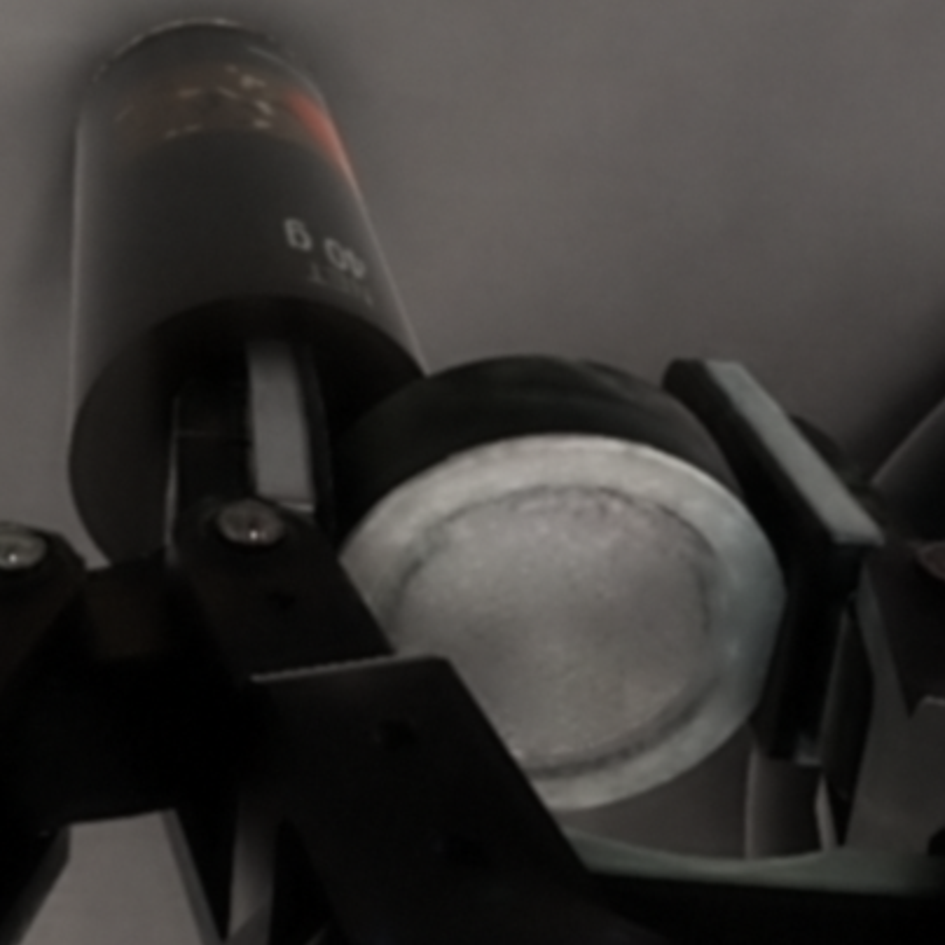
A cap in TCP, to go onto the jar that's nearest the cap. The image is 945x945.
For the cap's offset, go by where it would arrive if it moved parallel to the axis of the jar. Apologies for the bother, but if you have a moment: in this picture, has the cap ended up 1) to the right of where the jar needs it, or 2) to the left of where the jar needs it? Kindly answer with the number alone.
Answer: 1
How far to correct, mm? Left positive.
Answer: 22 mm
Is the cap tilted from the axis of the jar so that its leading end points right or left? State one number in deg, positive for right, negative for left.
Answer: +3
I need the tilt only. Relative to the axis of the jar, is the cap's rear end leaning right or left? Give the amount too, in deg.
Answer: left, 3°
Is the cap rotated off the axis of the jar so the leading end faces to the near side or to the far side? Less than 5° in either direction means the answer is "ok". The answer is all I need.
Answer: ok
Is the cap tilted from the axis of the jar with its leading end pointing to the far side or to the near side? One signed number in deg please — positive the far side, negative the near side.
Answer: -1
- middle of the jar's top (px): (258, 463)
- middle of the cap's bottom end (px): (515, 539)
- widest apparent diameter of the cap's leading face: 437 px
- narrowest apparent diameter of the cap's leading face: 346 px
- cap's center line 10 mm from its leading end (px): (540, 615)
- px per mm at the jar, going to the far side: 8.1
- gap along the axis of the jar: 18 mm
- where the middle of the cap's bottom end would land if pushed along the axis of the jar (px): (470, 427)
